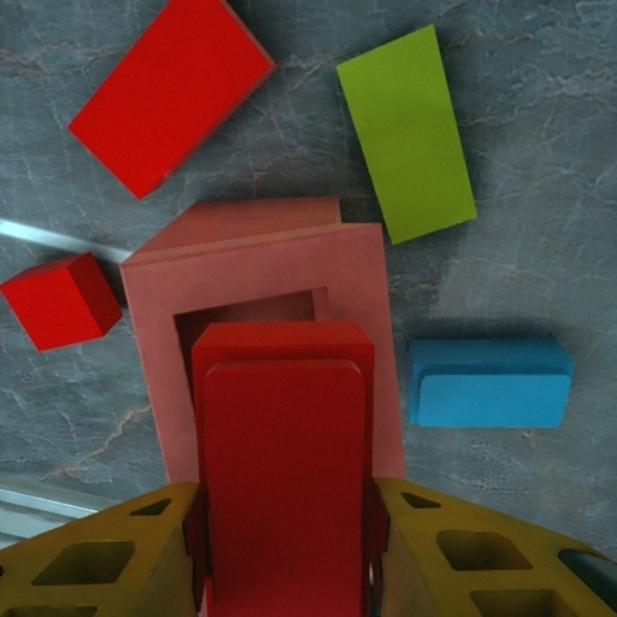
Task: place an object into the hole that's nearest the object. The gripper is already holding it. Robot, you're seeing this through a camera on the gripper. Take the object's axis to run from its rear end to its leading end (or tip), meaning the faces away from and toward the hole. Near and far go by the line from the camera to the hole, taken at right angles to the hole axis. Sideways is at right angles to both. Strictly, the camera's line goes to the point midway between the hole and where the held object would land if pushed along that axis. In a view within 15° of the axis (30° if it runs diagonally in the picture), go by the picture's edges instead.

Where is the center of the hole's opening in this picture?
(274, 433)

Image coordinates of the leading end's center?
(287, 459)

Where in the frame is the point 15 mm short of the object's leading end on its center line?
(287, 499)

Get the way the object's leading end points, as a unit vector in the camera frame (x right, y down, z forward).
[-0.04, -0.19, 0.98]

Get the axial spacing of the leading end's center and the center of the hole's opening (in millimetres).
12.7

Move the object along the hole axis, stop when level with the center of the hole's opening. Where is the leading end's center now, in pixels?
(275, 435)

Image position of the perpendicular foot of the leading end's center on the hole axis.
(287, 458)

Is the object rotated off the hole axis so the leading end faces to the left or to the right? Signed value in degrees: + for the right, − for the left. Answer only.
13

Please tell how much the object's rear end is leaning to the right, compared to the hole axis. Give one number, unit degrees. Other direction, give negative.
-13

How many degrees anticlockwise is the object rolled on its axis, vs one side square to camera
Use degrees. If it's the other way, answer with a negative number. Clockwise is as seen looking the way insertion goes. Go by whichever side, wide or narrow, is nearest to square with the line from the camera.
1

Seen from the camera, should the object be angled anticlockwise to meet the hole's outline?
Yes

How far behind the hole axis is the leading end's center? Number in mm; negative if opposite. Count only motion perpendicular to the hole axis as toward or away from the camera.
0.4
